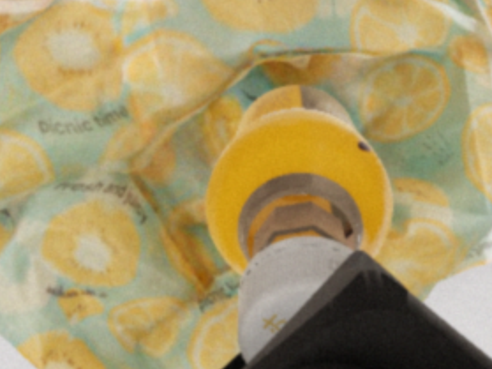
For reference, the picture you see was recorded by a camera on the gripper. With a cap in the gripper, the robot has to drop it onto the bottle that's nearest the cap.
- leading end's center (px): (305, 293)
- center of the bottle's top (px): (302, 271)
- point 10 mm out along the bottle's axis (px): (303, 291)
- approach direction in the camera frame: [-0.05, -0.22, 0.97]
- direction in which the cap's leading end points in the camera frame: [-0.07, -0.27, 0.96]
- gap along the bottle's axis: 10.5 mm
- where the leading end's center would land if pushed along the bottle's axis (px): (304, 272)
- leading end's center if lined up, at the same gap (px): (303, 292)
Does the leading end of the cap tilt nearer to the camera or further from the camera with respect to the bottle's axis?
nearer
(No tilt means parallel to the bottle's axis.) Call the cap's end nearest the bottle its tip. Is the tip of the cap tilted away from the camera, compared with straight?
No
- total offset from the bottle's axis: 0.6 mm
